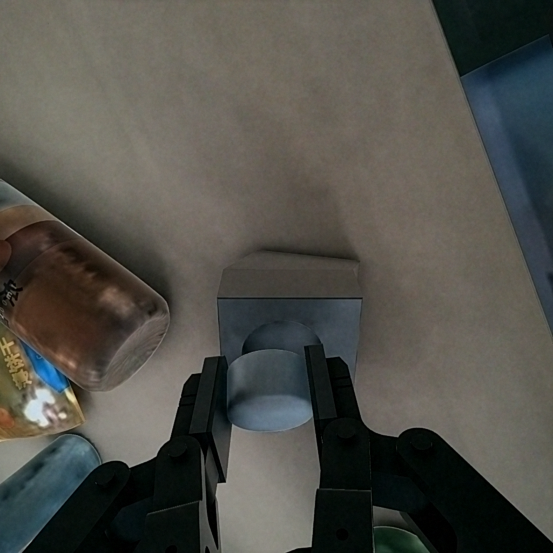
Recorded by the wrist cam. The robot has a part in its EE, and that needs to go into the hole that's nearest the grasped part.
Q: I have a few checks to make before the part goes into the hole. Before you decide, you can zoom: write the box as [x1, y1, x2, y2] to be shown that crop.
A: [130, 220, 360, 450]
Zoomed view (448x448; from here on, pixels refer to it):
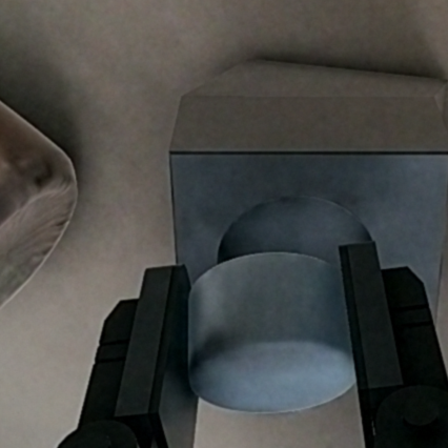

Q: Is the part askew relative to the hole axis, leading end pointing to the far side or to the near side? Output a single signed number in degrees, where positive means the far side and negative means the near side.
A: -23.3

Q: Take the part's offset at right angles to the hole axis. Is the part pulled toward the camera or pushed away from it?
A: pulled

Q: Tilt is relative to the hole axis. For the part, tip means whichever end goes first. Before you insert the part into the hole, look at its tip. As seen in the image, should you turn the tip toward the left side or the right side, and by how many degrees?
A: The right side, 3.6 degrees

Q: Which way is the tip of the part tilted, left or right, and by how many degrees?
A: Left, 3.6 degrees

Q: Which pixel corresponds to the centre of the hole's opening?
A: [296, 263]

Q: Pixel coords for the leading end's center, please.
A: [269, 292]

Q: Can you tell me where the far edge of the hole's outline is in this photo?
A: [296, 325]

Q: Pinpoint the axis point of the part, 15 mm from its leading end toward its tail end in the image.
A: [274, 370]

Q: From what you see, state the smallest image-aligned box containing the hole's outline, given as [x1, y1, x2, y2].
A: [217, 195, 375, 325]

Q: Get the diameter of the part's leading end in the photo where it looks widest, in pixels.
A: 161 px

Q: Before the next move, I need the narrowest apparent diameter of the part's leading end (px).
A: 79 px

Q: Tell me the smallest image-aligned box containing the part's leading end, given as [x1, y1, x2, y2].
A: [189, 250, 349, 329]

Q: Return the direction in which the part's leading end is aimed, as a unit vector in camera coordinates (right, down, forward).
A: [-0.07, -0.76, 0.64]

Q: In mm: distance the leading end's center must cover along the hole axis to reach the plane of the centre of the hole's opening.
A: 22 mm

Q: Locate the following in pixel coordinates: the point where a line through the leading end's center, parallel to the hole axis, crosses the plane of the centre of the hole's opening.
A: [270, 225]

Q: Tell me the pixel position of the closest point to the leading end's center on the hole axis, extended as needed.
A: [298, 332]

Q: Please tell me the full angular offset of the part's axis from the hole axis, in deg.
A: 23.5°
